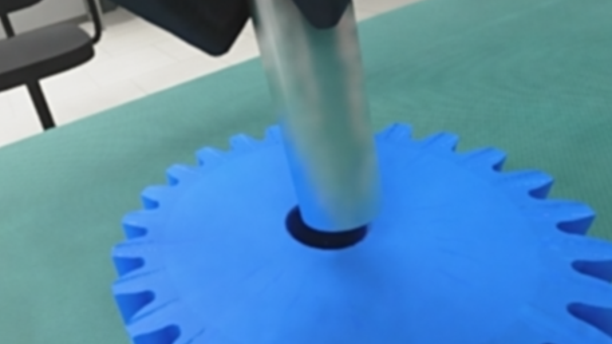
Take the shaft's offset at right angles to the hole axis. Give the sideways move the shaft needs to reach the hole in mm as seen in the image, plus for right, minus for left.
-2 mm
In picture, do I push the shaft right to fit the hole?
No
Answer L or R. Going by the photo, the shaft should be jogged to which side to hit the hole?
L
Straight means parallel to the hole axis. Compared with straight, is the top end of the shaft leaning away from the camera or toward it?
Away
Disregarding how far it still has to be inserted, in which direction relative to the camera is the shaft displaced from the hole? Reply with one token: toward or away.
toward
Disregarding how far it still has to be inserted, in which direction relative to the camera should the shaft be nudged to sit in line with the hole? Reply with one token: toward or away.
away
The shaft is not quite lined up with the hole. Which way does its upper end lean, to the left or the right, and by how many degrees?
To the left, 13.0°
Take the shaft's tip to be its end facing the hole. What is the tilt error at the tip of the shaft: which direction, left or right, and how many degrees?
Right, 13.0°
